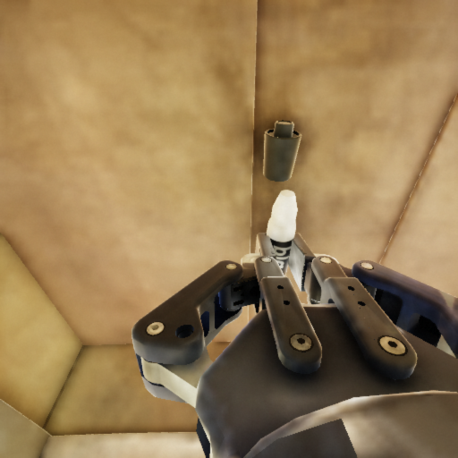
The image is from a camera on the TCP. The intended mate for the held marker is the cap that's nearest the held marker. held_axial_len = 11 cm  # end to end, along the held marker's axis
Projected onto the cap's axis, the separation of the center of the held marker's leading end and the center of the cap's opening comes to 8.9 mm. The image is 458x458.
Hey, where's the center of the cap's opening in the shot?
(277, 175)
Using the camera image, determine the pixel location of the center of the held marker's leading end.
(287, 193)
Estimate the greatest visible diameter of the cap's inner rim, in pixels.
27
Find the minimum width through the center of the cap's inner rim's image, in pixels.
11
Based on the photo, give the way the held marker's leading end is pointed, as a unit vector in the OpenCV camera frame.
[0.02, -0.80, -0.61]
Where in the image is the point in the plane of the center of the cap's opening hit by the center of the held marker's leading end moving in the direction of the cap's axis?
(290, 178)
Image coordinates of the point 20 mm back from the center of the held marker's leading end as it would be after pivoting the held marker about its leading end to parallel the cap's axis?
(282, 222)
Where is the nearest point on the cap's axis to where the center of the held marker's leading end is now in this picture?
(275, 189)
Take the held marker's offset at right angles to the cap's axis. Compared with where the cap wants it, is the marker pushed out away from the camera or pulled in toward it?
Pulled in
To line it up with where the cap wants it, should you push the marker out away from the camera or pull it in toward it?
Push out
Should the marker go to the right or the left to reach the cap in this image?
The left
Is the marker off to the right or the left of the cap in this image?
The right
